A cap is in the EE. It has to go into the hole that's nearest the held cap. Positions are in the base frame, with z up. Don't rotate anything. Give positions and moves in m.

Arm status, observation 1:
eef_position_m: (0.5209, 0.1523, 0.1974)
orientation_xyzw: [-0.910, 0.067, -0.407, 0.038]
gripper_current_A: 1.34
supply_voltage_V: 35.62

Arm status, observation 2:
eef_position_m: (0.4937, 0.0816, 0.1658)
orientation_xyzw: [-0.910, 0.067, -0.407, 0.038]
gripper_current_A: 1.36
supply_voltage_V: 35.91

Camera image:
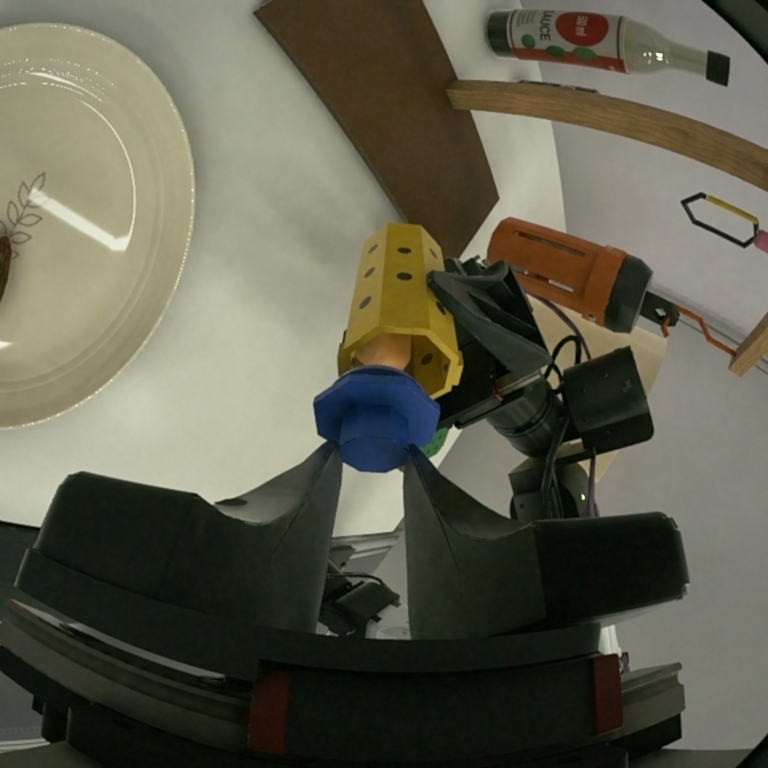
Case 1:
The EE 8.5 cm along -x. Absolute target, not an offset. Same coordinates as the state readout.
(0.4087, 0.0816, 0.1658)

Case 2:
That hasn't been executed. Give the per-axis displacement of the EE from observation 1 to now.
(-0.0272, -0.0707, -0.0316)
